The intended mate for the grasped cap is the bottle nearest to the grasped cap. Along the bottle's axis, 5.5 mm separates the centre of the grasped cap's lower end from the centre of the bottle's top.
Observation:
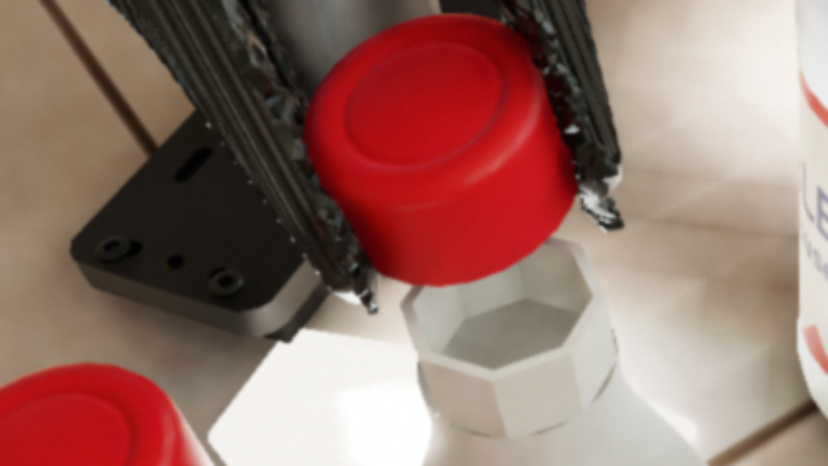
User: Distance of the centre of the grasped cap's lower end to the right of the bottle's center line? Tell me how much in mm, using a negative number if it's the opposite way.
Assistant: -1.3
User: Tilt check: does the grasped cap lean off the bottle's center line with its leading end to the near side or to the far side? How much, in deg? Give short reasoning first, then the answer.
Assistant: Leading end at (461, 186)
10 mm back along its center line: (433, 127)
If it were straight, that would be at (443, 119)
The difference has a component of 4.9 px to the near side
At about 5.65 px/mm, that's 4.9 / 5.65 = 0.9 mm
Its top leans asin(0.9 / 10) = 5° that way, so its leading end points to the far side
Final answer: 5° to the far side
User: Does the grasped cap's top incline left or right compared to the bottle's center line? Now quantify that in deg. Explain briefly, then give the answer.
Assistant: Leading end at (461, 186)
10 mm back along its center line: (433, 127)
If it were straight, that would be at (443, 119)
The difference has a component of 11.9 px left
At about 8.93 px/mm, that's 11.9 / 8.93 = 1.3 mm
Its top leans asin(1.3 / 10) = 7° that way, so its leading end points right
Final answer: 7° left
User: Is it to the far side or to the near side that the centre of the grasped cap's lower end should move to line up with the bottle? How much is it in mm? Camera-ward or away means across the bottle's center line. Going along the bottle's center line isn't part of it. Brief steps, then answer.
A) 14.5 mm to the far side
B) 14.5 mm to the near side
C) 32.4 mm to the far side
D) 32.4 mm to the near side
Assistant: Leading end at (461, 186), bottle at (502, 300)
Gap along the axis ≈ 5.5 mm
Pushed straight on, it lands at (470, 220)
Its miss has a component of 85.2 px to the far side
Scale that way ≈ 5.89 px/mm
Offset = 85.2 / 5.89 = 14.5 mm
Final answer: B
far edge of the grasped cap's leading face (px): (438, 102)
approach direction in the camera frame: [0.09, 0.61, 0.79]
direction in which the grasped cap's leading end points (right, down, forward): [0.19, 0.50, 0.85]
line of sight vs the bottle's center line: 45°
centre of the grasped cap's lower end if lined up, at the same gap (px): (493, 266)
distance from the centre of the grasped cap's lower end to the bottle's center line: 14.5 mm
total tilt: 9°
